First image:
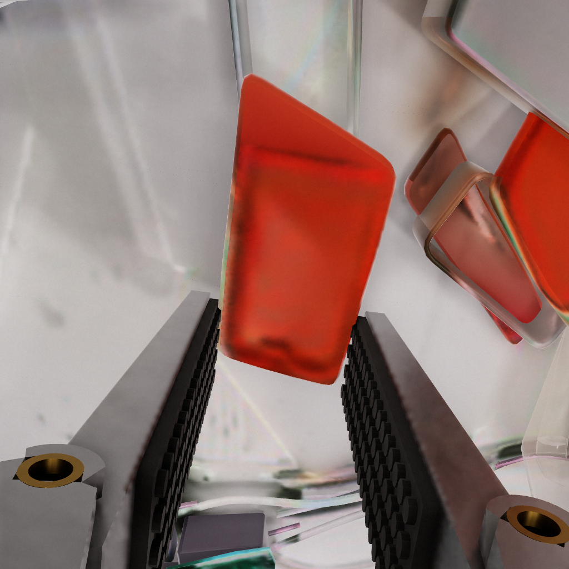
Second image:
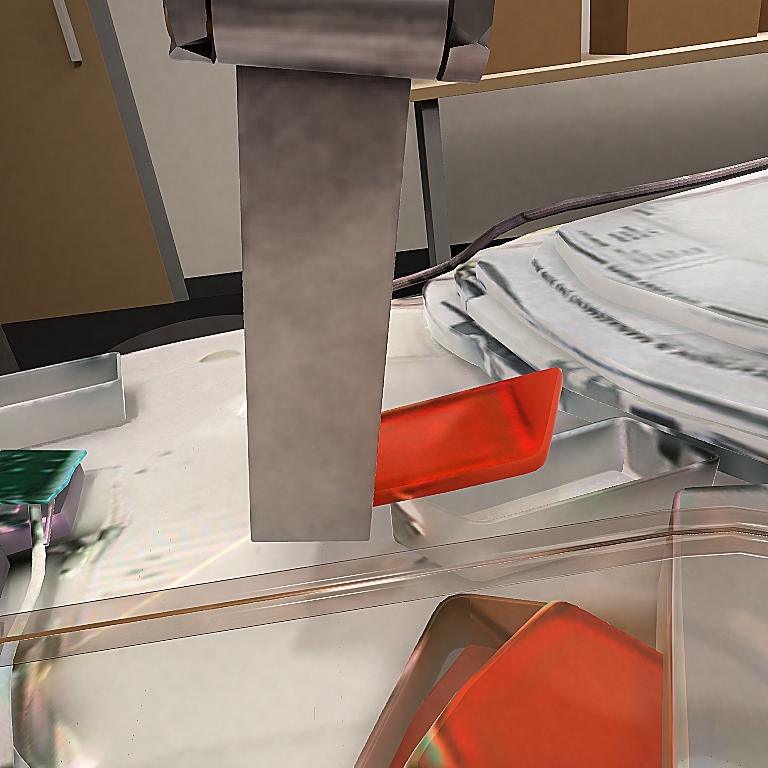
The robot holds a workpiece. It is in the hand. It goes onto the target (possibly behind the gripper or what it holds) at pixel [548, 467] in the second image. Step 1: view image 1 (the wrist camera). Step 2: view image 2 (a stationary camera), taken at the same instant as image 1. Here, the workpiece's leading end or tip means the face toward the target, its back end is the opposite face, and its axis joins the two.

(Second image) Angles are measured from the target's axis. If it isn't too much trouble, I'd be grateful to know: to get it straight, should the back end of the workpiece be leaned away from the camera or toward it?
Away
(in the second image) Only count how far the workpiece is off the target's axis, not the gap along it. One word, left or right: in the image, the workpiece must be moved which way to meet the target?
right
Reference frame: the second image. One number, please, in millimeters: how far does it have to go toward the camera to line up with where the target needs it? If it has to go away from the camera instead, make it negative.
-10.1 mm
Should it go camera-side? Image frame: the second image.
No.
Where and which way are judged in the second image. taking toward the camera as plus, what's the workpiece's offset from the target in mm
+10.1 mm
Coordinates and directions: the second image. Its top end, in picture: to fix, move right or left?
right
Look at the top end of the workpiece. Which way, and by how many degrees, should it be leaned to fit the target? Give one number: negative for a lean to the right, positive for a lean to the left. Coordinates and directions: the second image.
-6°
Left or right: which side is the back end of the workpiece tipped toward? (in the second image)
Left
